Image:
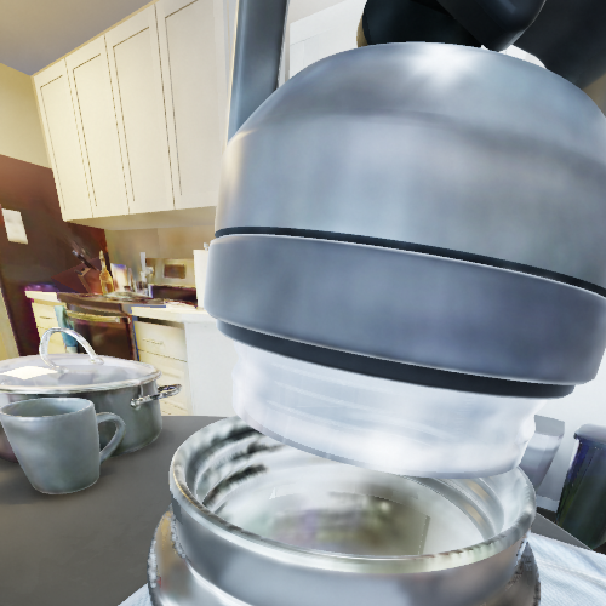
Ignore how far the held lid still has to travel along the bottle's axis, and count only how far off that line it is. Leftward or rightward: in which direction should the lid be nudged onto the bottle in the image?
Leftward
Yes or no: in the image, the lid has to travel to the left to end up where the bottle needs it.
Yes
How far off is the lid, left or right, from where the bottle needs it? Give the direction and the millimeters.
4.2 mm right
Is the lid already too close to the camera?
No
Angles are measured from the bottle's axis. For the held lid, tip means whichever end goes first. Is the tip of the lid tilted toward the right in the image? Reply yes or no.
no
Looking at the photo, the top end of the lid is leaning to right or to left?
right
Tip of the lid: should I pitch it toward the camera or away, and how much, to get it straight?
Away, 2°
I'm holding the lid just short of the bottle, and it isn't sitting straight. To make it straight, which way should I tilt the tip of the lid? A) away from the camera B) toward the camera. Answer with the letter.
A
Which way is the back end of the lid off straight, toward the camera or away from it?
Away from the camera, by 2°.
